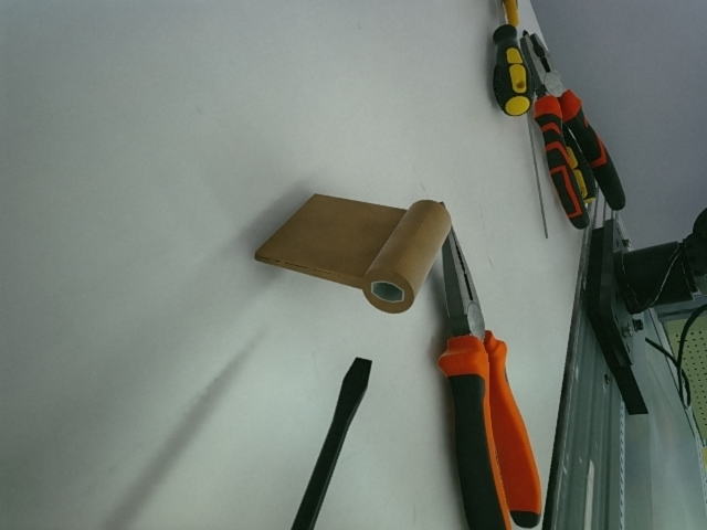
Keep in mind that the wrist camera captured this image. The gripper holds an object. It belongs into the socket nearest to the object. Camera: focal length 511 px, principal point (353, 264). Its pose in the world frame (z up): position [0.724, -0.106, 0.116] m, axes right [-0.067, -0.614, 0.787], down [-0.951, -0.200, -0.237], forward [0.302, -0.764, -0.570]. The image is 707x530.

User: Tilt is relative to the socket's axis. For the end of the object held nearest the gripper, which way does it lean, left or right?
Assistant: right
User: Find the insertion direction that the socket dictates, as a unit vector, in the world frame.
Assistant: [0.71, -0.70, 0.00]
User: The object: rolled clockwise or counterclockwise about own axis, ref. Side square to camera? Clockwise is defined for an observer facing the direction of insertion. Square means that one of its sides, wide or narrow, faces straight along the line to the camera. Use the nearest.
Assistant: counterclockwise
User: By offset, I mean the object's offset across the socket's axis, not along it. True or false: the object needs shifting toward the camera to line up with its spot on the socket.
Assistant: True
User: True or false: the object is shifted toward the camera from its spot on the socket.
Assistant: False
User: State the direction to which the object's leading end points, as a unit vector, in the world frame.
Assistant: [0.77, -0.63, -0.07]
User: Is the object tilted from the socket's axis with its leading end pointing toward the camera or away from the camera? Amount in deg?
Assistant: 0°
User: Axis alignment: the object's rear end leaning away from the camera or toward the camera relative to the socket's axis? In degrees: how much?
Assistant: 0°
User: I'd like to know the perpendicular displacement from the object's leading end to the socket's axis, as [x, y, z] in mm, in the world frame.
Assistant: [8.0, 8.1, 8.5]
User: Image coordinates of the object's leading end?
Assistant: (364, 359)
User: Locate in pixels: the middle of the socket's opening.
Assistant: (387, 291)
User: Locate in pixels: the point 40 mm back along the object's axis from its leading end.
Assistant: (316, 490)
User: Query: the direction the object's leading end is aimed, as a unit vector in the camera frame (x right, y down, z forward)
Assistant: [0.28, -0.59, 0.75]
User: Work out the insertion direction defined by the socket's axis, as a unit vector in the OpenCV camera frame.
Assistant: [0.38, -0.54, 0.75]
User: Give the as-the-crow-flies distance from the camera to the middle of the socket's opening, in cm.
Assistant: 14.7 cm
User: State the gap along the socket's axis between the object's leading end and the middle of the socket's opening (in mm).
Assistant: 14 mm
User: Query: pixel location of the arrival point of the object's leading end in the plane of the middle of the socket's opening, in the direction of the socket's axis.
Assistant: (381, 327)
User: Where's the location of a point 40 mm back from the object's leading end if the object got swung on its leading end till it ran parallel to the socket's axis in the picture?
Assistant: (298, 480)
